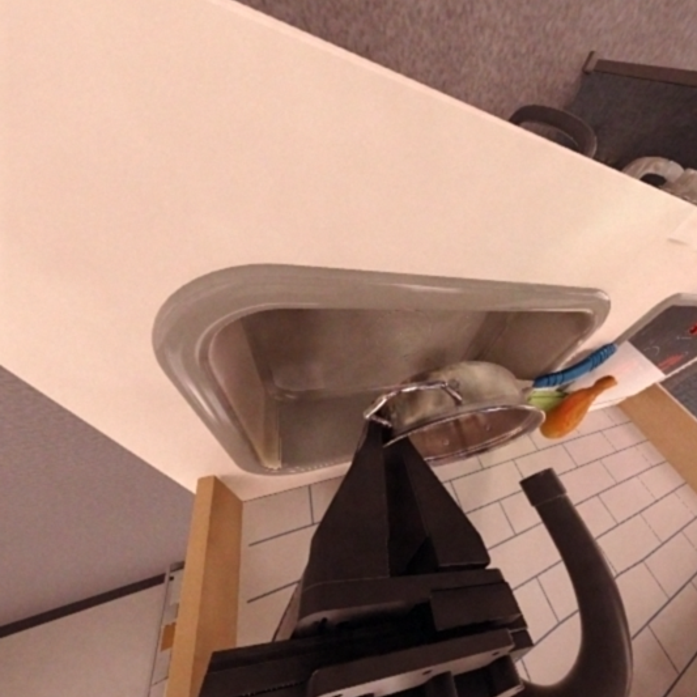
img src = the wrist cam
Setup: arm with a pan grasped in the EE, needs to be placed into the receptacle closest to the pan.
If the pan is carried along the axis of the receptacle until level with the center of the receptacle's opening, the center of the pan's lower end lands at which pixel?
[436, 386]
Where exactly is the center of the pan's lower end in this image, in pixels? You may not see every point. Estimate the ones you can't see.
[441, 398]
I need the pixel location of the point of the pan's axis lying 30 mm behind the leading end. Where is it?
[455, 444]
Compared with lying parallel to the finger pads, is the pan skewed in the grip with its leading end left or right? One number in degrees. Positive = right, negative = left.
-11.2
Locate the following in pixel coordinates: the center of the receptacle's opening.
[426, 402]
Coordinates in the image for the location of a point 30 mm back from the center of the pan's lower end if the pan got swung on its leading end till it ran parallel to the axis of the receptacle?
[461, 441]
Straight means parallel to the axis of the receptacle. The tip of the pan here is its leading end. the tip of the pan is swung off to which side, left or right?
right
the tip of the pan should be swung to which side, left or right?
left
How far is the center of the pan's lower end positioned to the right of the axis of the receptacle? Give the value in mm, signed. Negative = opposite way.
10.4
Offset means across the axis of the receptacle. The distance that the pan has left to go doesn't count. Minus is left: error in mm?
10.4 mm
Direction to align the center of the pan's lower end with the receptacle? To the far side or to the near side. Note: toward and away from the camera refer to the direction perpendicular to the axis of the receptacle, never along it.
Far side
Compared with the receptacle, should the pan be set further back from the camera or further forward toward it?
Further back
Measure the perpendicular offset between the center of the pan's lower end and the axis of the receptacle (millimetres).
18.3 mm
